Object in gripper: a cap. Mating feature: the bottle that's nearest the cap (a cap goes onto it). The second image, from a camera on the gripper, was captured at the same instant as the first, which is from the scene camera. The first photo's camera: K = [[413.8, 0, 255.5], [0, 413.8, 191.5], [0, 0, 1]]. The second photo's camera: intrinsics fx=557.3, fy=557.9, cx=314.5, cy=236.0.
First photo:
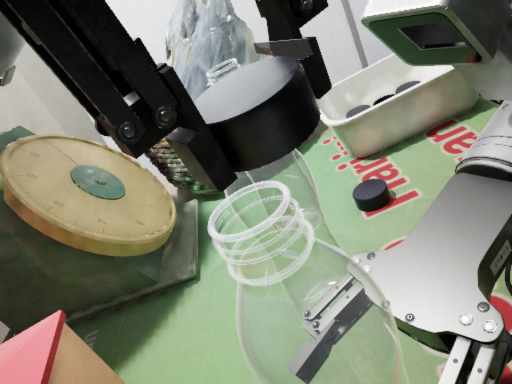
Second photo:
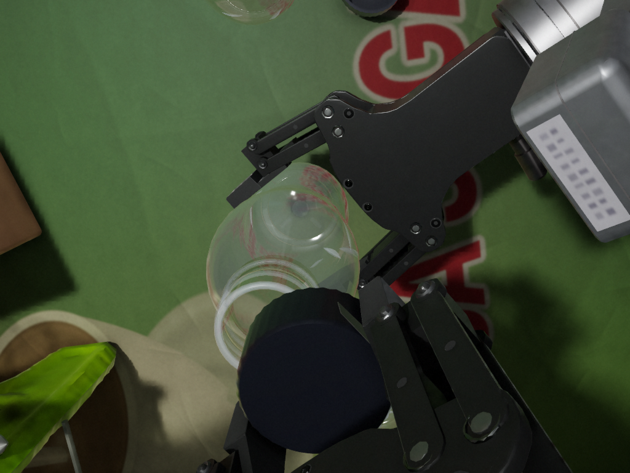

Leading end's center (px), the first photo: [264, 133]
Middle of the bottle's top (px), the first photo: [246, 207]
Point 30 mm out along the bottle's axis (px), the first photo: [207, 138]
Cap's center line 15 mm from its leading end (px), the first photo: [244, 95]
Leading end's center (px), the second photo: [317, 353]
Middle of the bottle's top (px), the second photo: [265, 332]
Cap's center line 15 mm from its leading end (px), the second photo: [316, 385]
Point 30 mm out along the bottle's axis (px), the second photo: [251, 379]
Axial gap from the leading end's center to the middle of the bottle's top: 22.2 mm
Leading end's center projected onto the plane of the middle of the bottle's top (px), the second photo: [319, 321]
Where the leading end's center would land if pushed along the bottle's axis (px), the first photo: [289, 185]
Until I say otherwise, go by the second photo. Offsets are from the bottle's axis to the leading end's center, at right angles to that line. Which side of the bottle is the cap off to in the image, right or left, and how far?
Right, 16.2 mm
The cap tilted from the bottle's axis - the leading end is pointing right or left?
Left
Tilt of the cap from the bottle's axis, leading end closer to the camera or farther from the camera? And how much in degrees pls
Closer, 5°
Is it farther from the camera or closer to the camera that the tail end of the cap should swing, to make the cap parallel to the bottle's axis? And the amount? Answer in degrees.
Closer, 5°
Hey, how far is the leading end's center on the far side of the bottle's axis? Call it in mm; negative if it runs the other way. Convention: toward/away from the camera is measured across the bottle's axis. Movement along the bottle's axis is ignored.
-7.1
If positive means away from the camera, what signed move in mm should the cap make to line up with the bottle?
+7.1 mm
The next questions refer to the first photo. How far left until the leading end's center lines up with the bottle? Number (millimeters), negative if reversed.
17.7
